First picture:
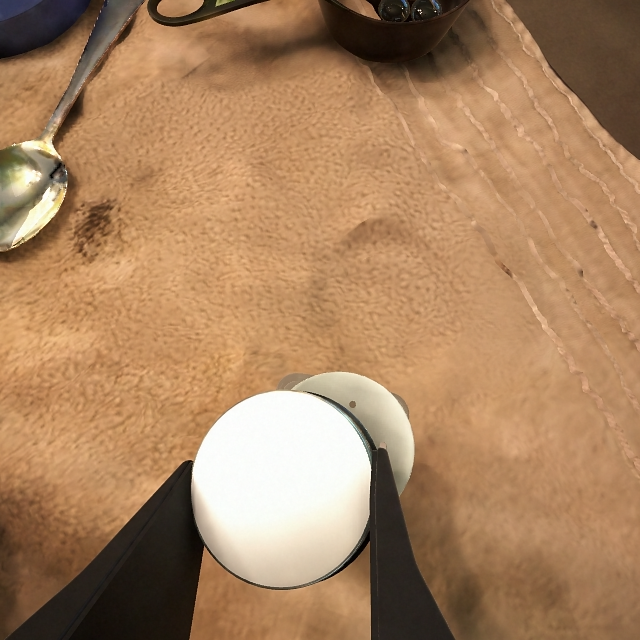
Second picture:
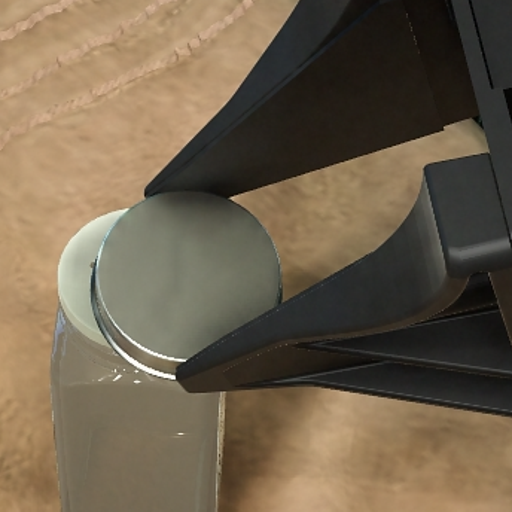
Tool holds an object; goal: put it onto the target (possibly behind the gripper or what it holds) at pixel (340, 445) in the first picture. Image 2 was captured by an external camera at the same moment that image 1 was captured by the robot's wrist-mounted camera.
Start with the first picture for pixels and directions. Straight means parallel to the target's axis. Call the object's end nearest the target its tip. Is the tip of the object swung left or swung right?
It's swung right.
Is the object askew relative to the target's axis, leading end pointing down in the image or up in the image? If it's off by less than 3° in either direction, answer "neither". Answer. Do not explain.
neither
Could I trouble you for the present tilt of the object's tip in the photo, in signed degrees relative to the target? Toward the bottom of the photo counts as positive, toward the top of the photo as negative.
-2°
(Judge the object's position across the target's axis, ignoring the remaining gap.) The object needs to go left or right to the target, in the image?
Right
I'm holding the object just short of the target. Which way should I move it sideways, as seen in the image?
Right.
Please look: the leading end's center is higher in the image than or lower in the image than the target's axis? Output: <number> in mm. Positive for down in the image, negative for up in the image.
10
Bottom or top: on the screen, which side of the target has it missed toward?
bottom
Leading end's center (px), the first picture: (290, 484)
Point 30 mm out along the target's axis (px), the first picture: (353, 434)
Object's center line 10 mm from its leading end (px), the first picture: (279, 485)
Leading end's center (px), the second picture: (186, 290)
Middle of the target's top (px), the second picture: (139, 272)
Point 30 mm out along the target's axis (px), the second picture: (137, 195)
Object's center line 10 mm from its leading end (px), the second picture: (189, 274)
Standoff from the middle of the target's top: 9 mm
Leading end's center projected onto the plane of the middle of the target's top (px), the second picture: (186, 312)
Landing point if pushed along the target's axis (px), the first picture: (290, 484)
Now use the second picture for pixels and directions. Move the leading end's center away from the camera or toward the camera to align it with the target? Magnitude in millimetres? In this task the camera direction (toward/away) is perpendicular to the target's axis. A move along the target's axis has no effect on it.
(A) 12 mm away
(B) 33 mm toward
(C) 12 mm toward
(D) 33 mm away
A
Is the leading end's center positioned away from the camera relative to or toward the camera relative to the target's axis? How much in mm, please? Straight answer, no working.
Toward, 12 mm
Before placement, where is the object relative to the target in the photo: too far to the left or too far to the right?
It's too far to the right.
